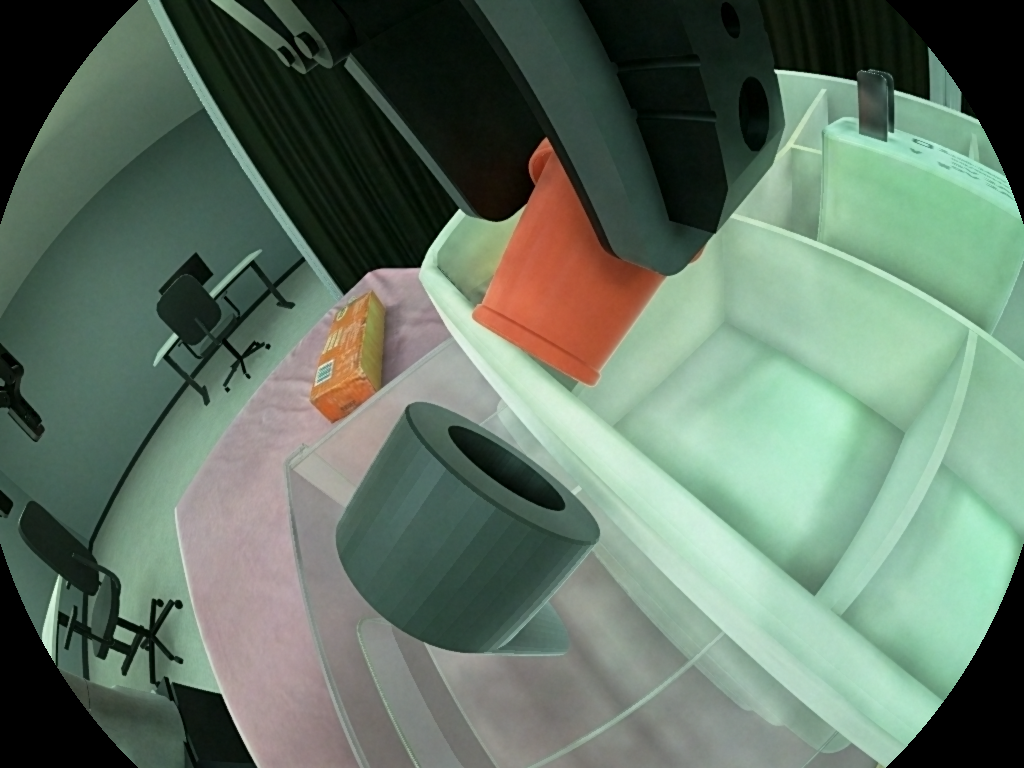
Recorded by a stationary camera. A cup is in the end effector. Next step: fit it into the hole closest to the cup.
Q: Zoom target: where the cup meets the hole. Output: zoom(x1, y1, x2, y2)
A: zoom(190, 130, 740, 680)
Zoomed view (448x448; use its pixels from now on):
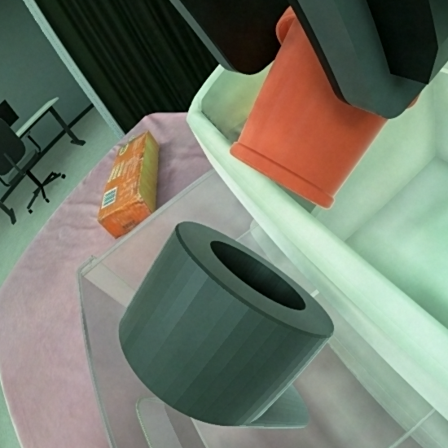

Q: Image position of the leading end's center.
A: (278, 181)

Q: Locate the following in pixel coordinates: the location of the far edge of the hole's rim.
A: (263, 263)

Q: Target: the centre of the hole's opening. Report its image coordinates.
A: (259, 274)

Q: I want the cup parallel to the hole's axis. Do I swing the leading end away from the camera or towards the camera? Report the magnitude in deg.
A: Towards, 6 deg

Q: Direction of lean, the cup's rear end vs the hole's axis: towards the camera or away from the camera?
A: Towards

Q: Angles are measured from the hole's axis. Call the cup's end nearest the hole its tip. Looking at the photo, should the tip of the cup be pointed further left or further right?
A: It should be pointed further left.

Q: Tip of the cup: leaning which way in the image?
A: Right

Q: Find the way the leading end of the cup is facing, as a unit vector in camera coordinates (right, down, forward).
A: [-0.49, 0.86, 0.13]

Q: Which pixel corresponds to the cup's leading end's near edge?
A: (273, 180)

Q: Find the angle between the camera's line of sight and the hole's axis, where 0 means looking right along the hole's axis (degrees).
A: 77 deg

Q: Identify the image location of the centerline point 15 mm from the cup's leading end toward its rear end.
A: (318, 111)

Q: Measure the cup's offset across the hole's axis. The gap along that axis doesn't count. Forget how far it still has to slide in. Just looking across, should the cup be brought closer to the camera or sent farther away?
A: farther away

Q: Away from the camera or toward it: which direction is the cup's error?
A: Toward the camera.

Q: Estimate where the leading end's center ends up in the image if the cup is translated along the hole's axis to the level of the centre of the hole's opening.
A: (219, 268)

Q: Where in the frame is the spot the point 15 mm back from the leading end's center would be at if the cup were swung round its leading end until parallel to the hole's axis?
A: (323, 116)

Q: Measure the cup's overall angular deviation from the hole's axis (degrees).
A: 7 deg
